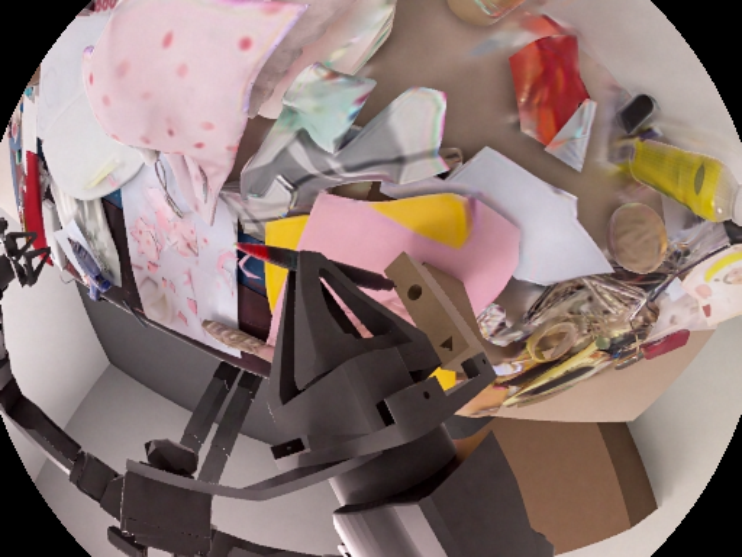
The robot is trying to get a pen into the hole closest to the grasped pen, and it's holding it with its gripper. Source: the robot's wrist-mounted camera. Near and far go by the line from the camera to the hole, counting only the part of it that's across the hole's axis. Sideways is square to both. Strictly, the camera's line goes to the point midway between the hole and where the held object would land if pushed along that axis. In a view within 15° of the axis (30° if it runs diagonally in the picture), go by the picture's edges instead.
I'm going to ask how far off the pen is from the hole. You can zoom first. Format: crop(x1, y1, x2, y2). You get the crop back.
crop(320, 220, 470, 370)
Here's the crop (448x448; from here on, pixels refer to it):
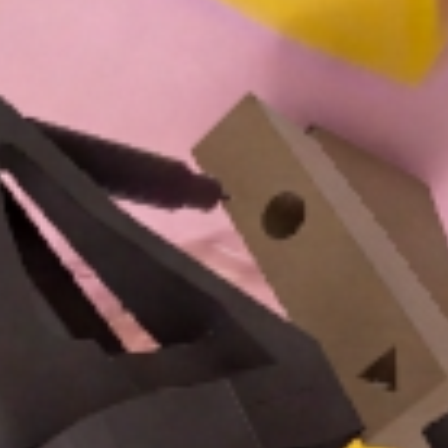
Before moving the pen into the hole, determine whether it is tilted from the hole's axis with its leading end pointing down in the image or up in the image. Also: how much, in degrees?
up, 10.1 deg
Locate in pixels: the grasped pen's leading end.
(229, 199)
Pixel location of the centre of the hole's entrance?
(283, 215)
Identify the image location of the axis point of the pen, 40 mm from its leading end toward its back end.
(97, 165)
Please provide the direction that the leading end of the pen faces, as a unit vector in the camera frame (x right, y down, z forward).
[0.76, 0.20, 0.62]
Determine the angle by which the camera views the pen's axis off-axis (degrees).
45.7 deg
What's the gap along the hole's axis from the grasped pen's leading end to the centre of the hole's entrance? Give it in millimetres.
22.3 mm
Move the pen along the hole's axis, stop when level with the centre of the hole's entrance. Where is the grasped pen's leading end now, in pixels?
(279, 227)
